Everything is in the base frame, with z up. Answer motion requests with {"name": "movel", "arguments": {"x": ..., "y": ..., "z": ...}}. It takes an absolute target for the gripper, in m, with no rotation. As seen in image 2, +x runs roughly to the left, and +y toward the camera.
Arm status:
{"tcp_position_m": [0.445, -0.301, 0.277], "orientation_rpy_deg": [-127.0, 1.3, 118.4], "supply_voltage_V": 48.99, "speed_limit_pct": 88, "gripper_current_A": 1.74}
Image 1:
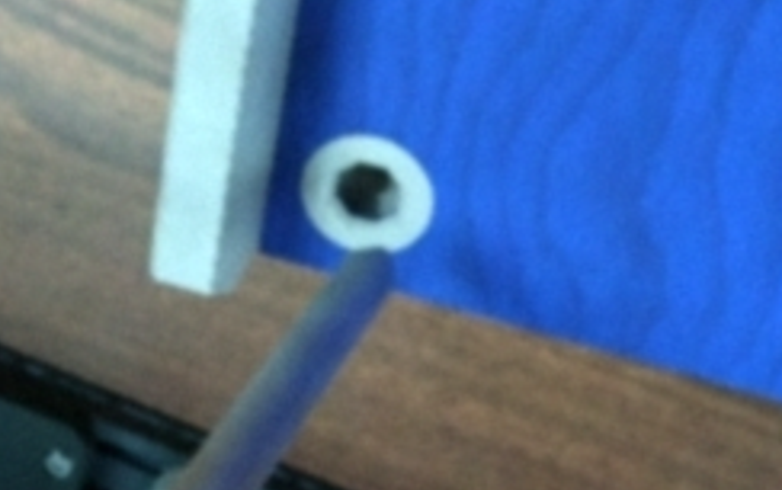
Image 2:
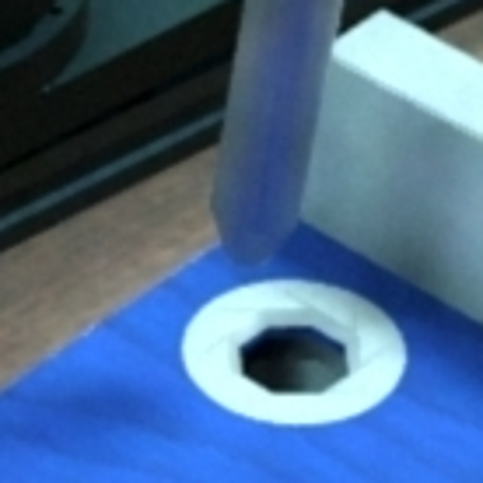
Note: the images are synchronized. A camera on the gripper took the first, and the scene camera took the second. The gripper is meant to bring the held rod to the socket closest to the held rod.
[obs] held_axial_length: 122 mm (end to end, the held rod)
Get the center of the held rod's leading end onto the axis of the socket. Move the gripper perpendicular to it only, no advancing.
{"name": "movel", "arguments": {"x": 0.441, "y": -0.303, "z": 0.277}}
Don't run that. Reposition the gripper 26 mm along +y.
{"name": "movel", "arguments": {"x": 0.445, "y": -0.275, "z": 0.277}}
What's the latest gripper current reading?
1.74 A
